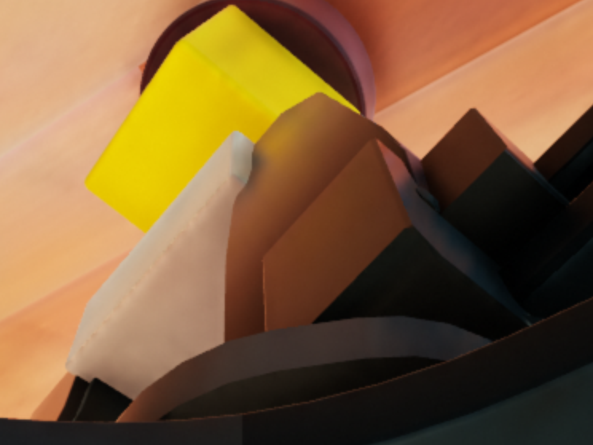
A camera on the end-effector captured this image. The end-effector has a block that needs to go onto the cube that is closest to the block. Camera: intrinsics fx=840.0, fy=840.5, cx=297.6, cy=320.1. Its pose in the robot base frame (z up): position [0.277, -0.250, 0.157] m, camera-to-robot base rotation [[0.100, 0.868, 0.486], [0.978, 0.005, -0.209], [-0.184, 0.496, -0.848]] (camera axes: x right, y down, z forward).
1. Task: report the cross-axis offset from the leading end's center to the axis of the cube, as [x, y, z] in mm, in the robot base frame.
[-4.9, -12.6, 0.0]
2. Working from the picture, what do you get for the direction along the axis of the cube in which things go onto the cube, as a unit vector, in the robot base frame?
[0.00, 0.00, -1.00]
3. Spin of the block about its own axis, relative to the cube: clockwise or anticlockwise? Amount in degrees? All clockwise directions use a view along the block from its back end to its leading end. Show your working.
Across its leading end, its midline runs from (156, 220) to (339, 355)
Matched to the cube, that would run from (151, 225) to (344, 350)
So it's rolled about 3° clockwise
Final answer: Clockwise, 3°
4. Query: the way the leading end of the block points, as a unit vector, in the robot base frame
[-0.02, -0.23, -0.97]
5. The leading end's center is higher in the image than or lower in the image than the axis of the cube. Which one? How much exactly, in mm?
Lower, 3.6 mm
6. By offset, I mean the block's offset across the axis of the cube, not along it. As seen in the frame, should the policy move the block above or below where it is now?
Above
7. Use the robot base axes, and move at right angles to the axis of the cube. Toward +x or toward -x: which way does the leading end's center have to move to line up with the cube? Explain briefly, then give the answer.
Move to the right ≈ -13.1 mm, along [0.10, 0.99, 0.00]
Move toward the bottom of the picture ≈ -3.6 mm, along [0.99, -0.10, 0.00]
x: -13.1 × 0.1 + -3.6 × 0.99 = -4.9 mm
Final answer: -x
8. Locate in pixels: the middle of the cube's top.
(205, 178)
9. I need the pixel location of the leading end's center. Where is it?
(252, 291)
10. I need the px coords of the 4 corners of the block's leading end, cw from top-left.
(235, 126), (419, 277), (266, 425), (84, 304)
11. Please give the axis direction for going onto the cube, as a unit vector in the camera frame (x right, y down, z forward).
[0.18, -0.50, 0.85]
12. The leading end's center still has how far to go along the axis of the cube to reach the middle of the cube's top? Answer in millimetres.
25.7 mm
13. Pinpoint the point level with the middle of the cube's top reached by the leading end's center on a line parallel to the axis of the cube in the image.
(293, 208)
